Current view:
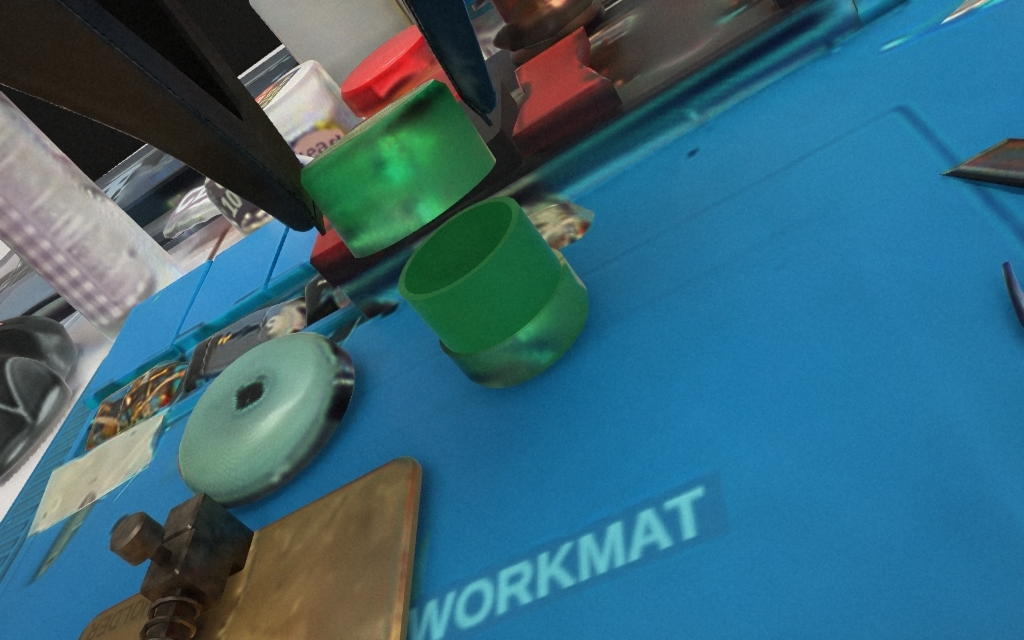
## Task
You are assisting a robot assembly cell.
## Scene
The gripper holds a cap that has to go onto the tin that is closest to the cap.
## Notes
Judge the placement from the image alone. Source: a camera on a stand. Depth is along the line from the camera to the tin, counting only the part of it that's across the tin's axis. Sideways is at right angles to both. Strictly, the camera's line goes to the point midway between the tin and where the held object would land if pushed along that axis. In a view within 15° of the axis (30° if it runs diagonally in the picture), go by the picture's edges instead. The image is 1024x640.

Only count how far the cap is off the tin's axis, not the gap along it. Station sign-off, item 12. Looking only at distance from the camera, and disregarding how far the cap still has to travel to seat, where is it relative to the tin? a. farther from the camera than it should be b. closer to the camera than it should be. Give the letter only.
a

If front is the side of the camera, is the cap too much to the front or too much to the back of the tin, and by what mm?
Too much to the back, 2.1 mm.

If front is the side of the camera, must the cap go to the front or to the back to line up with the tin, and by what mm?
To the front, 2.1 mm.

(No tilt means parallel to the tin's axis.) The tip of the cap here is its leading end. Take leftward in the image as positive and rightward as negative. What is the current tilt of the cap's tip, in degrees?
4°

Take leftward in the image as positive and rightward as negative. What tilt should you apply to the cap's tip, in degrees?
-4°

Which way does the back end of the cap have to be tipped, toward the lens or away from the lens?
Toward the lens

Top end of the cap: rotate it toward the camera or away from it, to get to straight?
Toward
